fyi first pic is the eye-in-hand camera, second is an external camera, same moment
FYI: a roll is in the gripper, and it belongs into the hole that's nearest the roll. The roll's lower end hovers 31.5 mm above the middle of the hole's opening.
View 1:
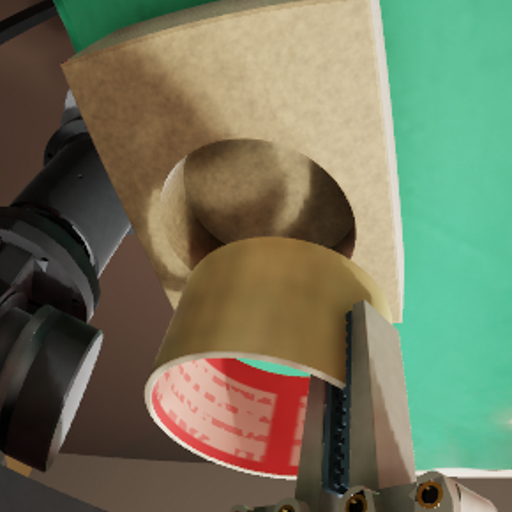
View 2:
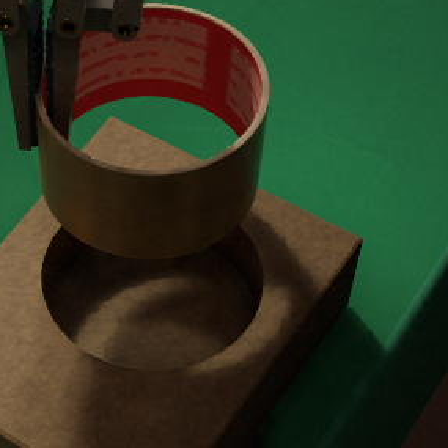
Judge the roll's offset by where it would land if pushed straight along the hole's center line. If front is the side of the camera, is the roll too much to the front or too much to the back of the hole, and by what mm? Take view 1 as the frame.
Too much to the back, 12 mm.

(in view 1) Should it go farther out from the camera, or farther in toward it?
Farther in toward the camera, 12 mm.

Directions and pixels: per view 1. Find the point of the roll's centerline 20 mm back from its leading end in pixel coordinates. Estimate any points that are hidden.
[277, 359]

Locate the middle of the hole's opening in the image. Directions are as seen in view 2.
[150, 275]

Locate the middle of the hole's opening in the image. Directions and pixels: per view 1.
[254, 229]

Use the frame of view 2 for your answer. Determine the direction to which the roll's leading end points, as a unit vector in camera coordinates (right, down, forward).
[0.13, 0.60, 0.79]

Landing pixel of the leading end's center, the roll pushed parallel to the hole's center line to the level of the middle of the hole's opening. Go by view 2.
[146, 221]

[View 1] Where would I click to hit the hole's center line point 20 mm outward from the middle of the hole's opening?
[242, 260]

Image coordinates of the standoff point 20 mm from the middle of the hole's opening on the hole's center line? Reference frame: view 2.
[151, 246]

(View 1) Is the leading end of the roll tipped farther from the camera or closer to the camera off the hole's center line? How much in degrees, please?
1 deg closer

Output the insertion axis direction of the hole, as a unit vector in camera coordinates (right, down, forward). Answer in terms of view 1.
[0.12, -0.77, 0.62]

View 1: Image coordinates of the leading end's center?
[286, 318]

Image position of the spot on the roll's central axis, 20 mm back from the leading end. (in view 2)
[149, 138]

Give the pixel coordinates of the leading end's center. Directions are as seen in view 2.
[147, 172]

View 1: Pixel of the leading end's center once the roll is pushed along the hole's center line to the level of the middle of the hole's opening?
[299, 265]

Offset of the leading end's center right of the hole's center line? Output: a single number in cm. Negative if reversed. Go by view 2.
-0.2

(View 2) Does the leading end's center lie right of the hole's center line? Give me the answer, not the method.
No
